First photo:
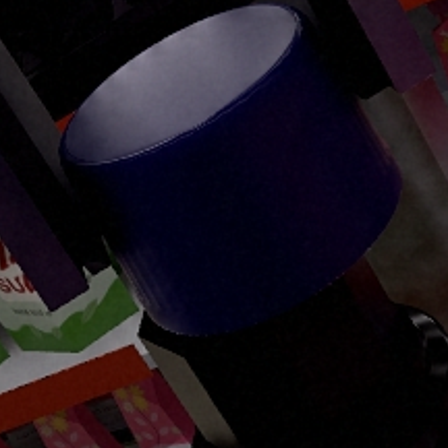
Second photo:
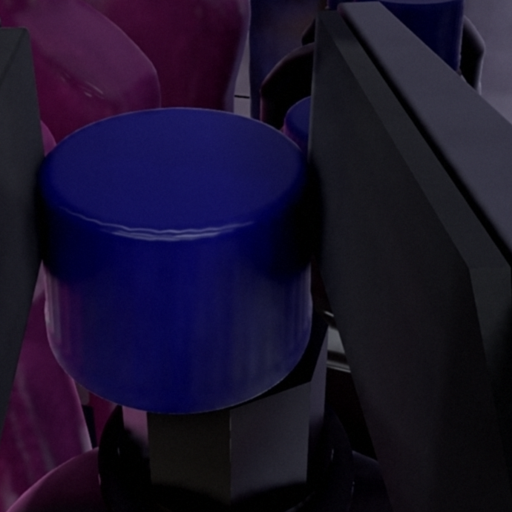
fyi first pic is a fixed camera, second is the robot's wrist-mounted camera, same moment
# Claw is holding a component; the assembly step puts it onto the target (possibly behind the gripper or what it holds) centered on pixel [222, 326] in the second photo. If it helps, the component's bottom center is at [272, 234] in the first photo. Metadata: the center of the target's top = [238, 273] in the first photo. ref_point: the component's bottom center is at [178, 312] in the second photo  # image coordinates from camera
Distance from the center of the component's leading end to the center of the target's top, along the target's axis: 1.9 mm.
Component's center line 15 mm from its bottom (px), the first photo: [198, 113]
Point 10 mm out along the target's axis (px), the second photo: [221, 249]
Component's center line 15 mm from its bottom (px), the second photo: [174, 193]
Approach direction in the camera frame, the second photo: [0.05, 0.92, 0.38]
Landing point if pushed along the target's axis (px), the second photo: [178, 326]
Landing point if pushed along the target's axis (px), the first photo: [280, 249]

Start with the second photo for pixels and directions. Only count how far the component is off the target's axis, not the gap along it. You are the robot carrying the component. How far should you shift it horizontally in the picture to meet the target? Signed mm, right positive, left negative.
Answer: +4.8 mm

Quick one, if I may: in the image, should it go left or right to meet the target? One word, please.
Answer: right

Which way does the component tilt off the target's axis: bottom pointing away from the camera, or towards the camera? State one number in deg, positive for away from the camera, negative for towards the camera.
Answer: 1

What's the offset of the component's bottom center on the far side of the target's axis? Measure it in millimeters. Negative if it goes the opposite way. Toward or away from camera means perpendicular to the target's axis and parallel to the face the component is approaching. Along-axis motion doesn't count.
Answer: 0.1
